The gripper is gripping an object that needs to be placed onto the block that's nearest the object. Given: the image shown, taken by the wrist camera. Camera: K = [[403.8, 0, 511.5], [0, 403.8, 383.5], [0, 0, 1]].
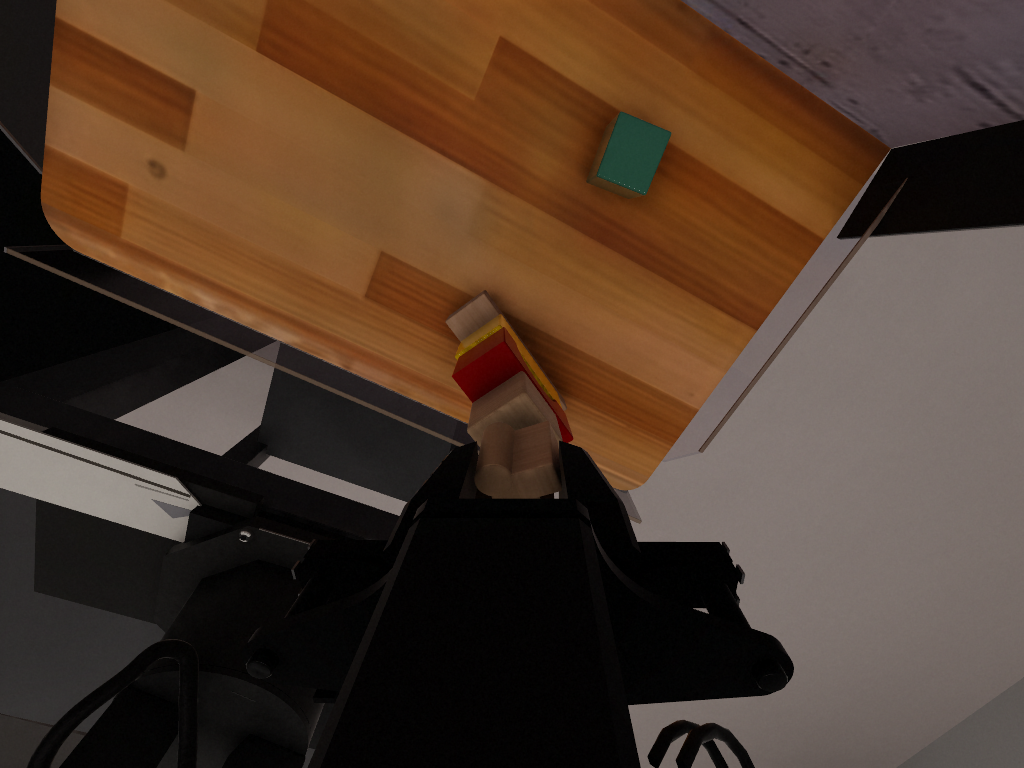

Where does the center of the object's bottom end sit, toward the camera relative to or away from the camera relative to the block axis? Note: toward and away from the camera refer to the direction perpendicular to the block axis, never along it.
Toward
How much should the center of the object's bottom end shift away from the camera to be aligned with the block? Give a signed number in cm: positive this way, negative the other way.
0.23
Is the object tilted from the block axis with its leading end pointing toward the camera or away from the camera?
Toward
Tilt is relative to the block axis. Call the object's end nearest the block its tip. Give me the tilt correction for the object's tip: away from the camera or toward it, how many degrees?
Away from the camera, 4°
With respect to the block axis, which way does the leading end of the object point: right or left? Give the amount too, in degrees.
Right, 3 degrees
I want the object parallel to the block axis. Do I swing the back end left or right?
Right
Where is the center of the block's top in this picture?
(515, 438)
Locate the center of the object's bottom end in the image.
(519, 452)
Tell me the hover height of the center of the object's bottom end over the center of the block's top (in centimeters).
1.47 cm
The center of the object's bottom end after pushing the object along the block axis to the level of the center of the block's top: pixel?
(518, 433)
